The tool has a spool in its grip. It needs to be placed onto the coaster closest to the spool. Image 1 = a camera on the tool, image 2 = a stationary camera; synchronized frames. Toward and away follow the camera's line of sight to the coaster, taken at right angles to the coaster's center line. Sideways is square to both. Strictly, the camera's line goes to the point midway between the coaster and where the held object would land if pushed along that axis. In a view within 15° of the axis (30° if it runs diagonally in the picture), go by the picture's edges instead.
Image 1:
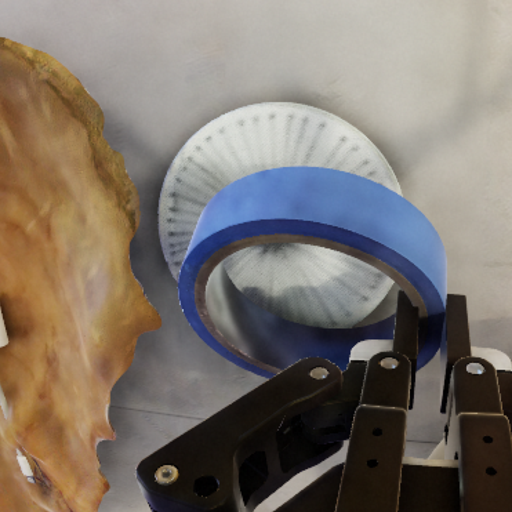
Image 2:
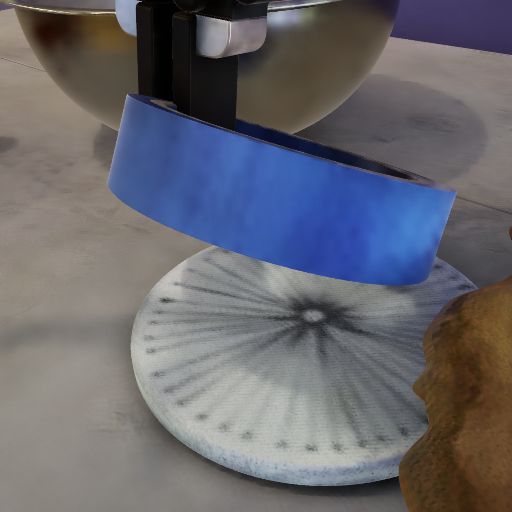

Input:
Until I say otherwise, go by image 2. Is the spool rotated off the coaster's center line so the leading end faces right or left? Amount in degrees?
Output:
Left, 17°
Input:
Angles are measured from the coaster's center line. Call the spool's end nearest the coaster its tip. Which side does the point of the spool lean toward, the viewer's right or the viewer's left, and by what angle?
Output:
The viewer's left, 17°
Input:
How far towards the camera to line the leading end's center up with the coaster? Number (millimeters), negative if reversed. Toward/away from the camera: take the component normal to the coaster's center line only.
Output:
16
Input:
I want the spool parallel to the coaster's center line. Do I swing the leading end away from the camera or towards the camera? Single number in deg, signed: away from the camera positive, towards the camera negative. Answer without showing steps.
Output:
19
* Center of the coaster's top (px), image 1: [276, 233]
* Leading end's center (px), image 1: [318, 268]
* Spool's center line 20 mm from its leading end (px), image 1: [309, 312]
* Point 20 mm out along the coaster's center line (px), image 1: [266, 250]
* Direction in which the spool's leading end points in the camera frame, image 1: [0.09, -0.81, 0.58]
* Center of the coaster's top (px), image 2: [313, 316]
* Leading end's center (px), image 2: [270, 222]
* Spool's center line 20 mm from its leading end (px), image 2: [289, 155]
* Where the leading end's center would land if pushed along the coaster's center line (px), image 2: [271, 283]
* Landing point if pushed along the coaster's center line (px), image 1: [325, 247]
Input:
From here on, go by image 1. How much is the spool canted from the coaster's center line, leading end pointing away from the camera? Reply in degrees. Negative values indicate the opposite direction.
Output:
-24
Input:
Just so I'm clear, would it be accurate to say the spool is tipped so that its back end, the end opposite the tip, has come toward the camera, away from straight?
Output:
No
